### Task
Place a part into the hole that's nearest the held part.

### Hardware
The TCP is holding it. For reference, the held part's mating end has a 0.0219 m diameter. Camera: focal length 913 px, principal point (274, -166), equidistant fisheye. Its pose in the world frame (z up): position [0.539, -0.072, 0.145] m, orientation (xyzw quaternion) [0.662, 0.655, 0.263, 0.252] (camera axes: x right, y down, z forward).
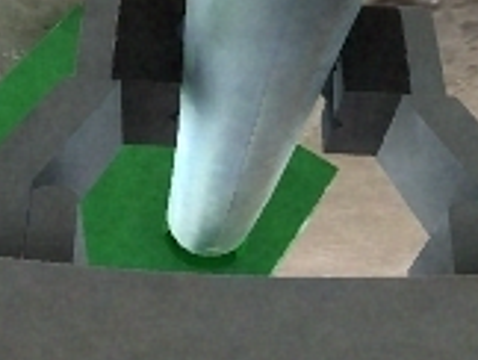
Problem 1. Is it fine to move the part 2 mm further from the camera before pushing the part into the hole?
No. Swing the part's tail end 11 deg further from the camera, pivoting on its leading end. Then make that move, and push it straight in.
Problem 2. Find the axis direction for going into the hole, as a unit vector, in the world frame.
[0.98, -0.19, 0.00]
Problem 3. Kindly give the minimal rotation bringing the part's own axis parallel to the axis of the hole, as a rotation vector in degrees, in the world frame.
[-2, -11, -4]
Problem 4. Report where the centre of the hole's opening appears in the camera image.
(206, 230)
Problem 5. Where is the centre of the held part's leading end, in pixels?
(209, 215)
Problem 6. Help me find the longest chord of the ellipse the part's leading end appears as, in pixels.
85 px
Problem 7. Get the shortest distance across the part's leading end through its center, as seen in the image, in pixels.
80 px
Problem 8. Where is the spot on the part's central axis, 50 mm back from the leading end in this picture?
(224, 163)
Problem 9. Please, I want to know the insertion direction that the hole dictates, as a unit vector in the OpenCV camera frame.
[-0.18, 0.73, 0.66]
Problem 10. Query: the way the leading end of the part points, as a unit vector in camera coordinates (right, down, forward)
[-0.12, 0.59, 0.80]
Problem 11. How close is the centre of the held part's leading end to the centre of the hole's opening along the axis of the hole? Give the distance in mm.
14 mm
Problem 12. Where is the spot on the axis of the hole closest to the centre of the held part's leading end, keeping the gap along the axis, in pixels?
(212, 210)
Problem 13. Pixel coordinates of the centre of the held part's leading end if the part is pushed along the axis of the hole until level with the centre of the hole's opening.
(202, 236)
